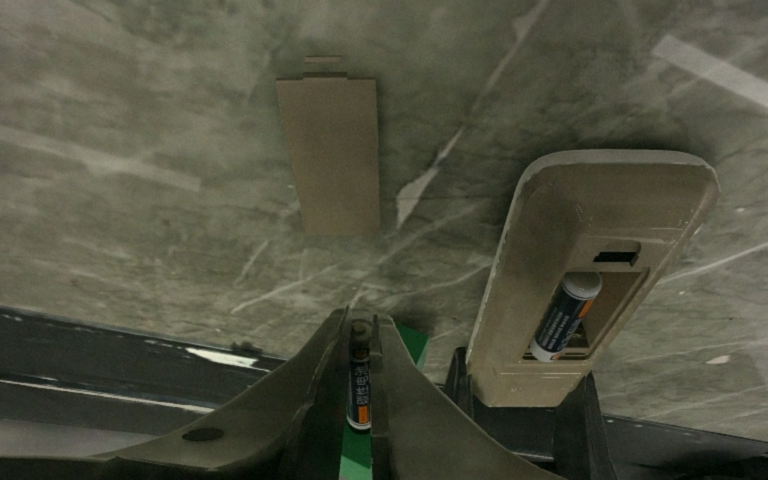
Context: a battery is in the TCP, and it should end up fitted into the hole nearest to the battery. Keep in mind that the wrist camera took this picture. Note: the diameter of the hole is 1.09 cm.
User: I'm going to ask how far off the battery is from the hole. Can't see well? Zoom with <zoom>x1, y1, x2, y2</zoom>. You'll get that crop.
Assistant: <zoom>310, 340, 440, 470</zoom>
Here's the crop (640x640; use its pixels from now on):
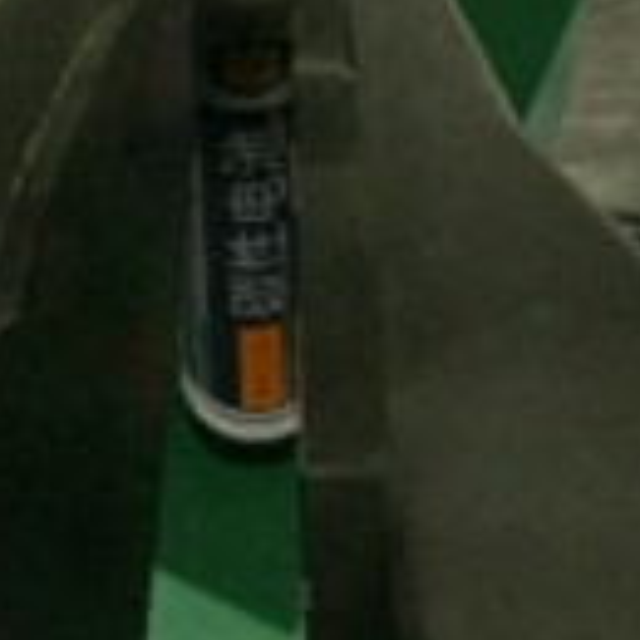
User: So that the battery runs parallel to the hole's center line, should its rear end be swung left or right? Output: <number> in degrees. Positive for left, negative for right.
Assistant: 0
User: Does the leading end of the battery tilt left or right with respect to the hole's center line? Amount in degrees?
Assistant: 0°
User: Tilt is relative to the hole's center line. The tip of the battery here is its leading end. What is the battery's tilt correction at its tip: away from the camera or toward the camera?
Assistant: The tip needs 12° away from the camera.
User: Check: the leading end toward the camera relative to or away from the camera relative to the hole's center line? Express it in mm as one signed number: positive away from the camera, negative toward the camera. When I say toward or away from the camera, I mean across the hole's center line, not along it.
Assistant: -0.4
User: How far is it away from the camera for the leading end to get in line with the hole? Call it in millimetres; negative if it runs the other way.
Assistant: 0.4
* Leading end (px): (258, 375)
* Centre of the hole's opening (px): (258, 386)
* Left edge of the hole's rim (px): (179, 391)
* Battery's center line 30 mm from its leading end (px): (247, 93)
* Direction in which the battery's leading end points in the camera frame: [-0.01, 0.79, 0.62]
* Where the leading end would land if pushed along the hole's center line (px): (259, 392)
